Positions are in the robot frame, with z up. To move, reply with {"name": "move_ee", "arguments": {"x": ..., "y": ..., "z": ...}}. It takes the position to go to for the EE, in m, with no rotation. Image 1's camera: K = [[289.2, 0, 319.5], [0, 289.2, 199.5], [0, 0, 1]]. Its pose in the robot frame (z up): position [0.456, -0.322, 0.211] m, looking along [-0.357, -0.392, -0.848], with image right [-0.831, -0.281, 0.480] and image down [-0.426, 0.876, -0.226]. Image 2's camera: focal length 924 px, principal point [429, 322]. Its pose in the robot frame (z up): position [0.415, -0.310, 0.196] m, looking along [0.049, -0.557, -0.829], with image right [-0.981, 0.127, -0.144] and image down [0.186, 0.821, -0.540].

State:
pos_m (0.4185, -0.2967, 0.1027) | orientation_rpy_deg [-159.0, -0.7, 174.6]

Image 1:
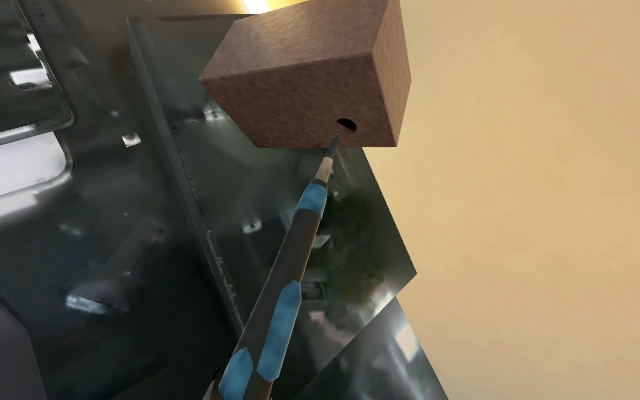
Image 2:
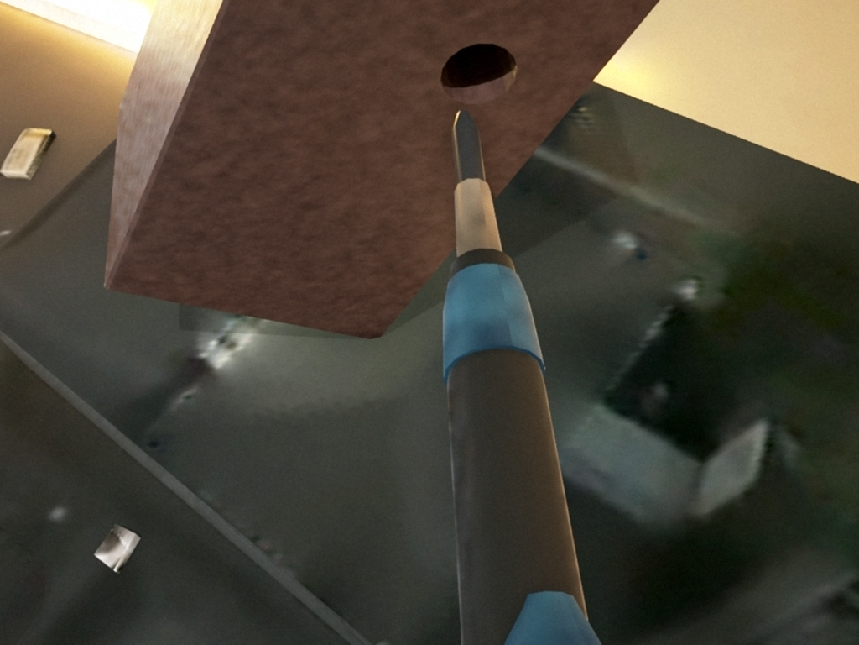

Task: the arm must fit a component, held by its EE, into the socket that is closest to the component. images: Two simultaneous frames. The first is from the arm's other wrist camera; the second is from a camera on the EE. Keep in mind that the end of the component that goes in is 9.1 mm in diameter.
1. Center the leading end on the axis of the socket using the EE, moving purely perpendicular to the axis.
{"name": "move_ee", "arguments": {"x": 0.4149, "y": -0.2967, "z": 0.1010}}
